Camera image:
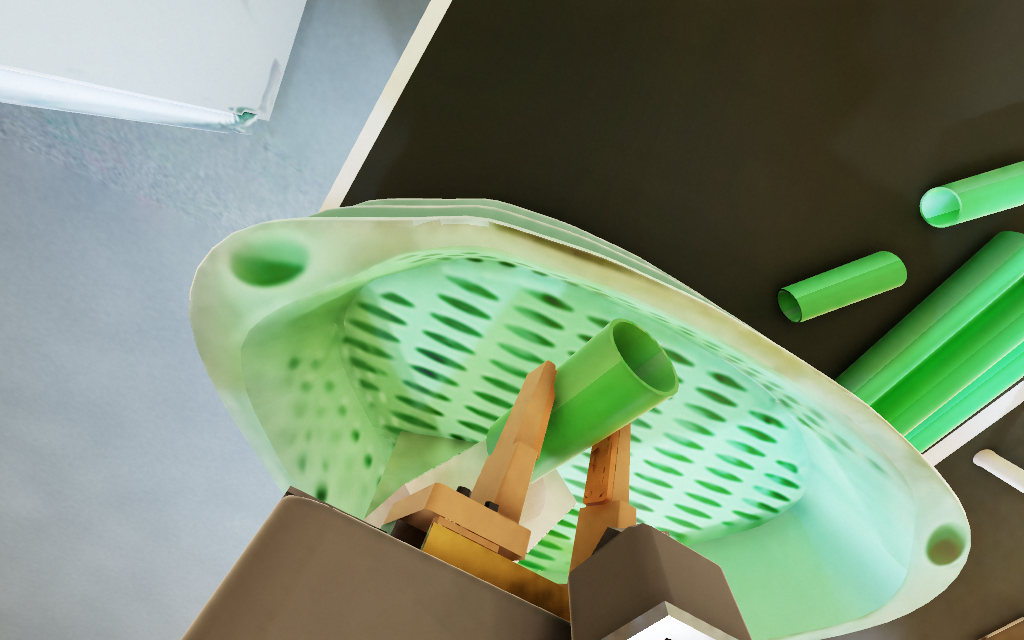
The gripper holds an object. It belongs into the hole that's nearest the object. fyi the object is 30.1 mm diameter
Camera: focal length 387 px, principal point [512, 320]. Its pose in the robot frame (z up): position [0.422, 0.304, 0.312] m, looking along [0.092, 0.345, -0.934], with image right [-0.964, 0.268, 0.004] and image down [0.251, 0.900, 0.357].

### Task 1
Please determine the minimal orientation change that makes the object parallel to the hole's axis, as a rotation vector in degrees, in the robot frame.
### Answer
[-1, 1, 0]
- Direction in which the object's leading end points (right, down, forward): [-0.55, 0.60, 0.58]
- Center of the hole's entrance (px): [517, 484]

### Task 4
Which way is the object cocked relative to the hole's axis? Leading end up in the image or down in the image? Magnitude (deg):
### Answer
Down, 1 degree

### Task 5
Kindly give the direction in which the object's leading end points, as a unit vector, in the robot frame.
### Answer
[0.73, 0.60, -0.33]

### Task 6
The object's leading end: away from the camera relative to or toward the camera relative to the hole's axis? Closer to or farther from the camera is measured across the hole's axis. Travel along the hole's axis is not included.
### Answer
Toward
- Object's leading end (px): [515, 450]
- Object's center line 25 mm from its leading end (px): [550, 424]

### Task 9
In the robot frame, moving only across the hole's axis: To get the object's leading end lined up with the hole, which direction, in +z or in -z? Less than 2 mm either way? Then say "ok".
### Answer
+z
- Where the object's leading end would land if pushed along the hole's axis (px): [497, 462]
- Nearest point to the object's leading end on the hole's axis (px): [536, 472]
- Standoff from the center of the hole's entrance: 0.0152 m
